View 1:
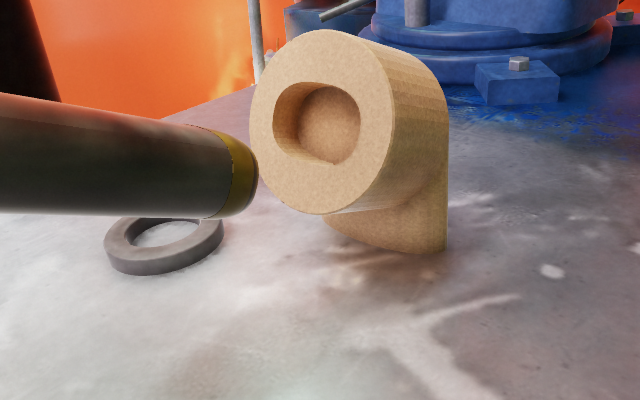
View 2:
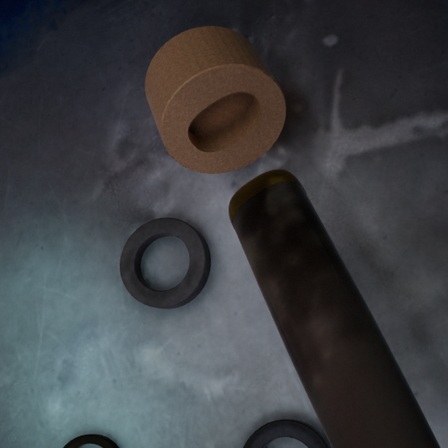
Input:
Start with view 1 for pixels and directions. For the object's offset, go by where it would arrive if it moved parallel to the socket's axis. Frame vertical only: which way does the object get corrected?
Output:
Toward the top

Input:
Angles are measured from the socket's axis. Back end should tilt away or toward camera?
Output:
away

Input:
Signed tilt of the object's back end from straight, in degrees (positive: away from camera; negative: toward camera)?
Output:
-2°

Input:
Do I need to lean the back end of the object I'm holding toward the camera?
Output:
No.

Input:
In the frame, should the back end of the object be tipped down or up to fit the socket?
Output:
down

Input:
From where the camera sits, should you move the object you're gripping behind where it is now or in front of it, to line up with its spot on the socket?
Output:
In front

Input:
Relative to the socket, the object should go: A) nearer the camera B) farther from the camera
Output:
A
